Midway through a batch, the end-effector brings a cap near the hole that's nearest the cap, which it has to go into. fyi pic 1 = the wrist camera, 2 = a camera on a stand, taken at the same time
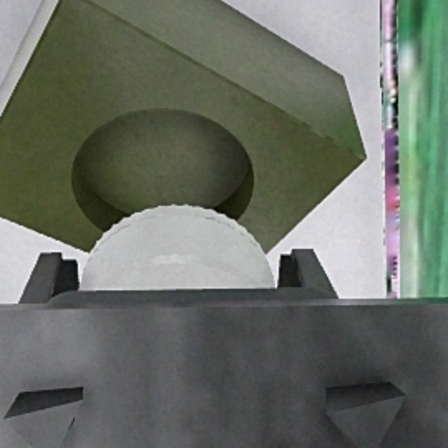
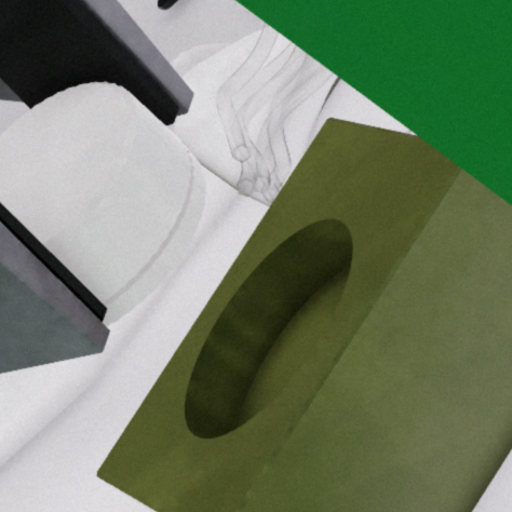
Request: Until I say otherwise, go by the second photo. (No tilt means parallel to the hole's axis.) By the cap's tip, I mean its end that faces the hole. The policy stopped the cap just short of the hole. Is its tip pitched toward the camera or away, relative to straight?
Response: Its tip is pitched away from the camera.
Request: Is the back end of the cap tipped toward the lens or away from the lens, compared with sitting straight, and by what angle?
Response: Toward the lens, 12°
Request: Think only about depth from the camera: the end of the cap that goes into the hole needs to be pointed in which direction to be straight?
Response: Toward the camera
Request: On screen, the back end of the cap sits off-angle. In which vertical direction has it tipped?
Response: Up
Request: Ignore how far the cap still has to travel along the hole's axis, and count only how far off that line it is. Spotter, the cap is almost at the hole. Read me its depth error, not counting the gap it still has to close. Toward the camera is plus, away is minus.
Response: +1.5 mm
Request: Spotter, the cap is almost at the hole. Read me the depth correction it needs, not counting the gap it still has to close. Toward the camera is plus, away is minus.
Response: -1.5 mm
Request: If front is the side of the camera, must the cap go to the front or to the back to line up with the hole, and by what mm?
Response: To the back, 1.5 mm.
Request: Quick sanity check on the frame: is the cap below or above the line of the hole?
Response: Below
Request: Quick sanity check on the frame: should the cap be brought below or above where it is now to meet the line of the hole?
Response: Above
